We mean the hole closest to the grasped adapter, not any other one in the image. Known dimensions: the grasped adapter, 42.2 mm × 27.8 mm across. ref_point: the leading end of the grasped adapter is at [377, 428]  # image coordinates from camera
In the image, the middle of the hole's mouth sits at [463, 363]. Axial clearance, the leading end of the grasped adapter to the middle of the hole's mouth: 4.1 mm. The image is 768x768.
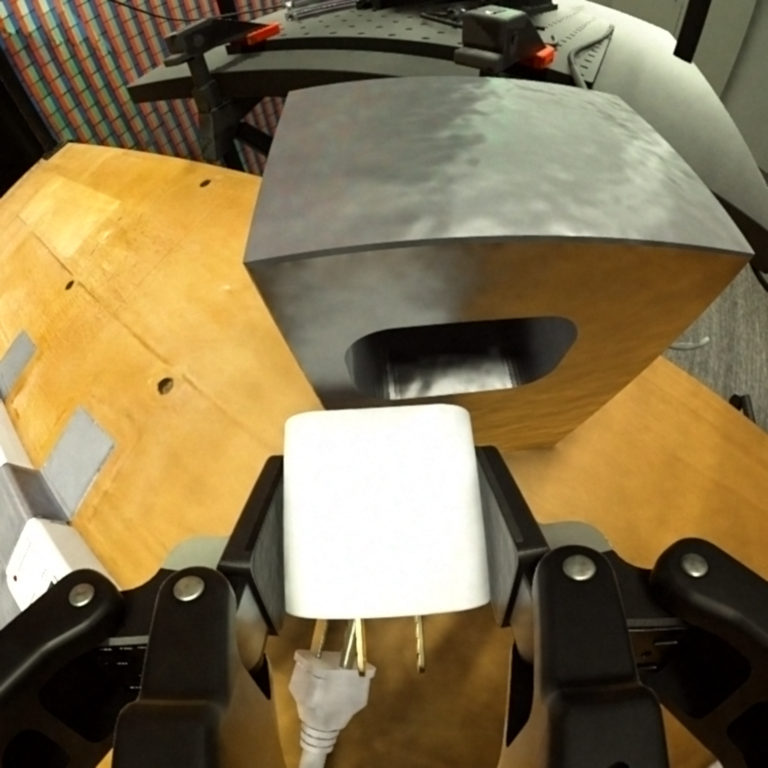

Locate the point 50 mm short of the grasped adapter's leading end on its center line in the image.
[390, 642]

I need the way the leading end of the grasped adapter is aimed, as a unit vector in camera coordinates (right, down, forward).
[-0.06, -0.90, 0.43]

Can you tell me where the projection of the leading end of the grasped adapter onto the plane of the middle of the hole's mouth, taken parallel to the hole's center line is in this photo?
[376, 412]

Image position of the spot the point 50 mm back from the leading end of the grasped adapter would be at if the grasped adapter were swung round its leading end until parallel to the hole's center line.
[394, 641]

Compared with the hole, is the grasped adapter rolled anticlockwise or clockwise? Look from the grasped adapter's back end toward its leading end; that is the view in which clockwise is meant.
clockwise

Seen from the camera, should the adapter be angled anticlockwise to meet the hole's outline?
Yes

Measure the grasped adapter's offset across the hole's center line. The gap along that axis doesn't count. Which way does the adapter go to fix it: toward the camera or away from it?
Toward the camera, 21 mm.

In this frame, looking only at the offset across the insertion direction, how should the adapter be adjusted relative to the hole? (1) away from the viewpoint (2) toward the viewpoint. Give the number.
2

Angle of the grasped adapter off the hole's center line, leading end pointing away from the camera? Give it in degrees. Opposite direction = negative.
1

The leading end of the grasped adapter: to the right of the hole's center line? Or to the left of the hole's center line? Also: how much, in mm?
left, 20 mm

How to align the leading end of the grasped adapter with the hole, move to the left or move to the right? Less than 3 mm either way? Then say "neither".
right

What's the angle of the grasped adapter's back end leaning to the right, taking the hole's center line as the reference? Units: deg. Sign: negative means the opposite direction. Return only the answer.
-1
